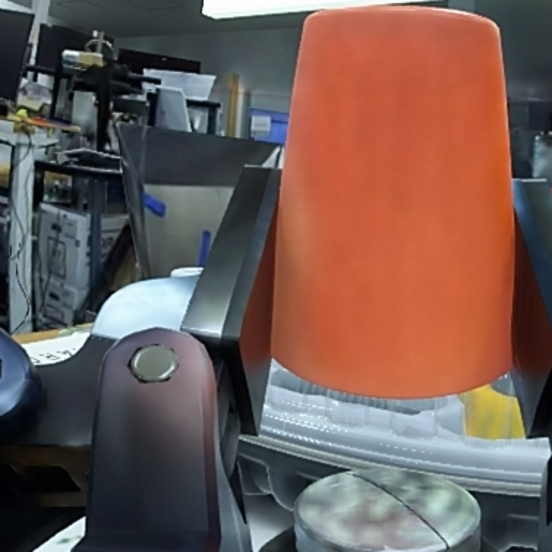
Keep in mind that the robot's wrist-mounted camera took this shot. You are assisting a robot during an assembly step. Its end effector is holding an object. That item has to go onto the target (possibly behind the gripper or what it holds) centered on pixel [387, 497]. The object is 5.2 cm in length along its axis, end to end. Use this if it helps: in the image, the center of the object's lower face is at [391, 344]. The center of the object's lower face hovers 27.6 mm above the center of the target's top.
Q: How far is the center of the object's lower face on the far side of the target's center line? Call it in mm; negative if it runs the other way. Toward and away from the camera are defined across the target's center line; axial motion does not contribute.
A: 3.9
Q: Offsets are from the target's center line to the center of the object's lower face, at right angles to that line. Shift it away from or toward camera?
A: Toward
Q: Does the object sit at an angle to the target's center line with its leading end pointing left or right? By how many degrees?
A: 0°
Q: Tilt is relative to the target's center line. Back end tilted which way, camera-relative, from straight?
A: Toward the camera.
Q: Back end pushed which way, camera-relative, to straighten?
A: Away from the camera.
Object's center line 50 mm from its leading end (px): [400, 35]
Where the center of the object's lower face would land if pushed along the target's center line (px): [387, 486]
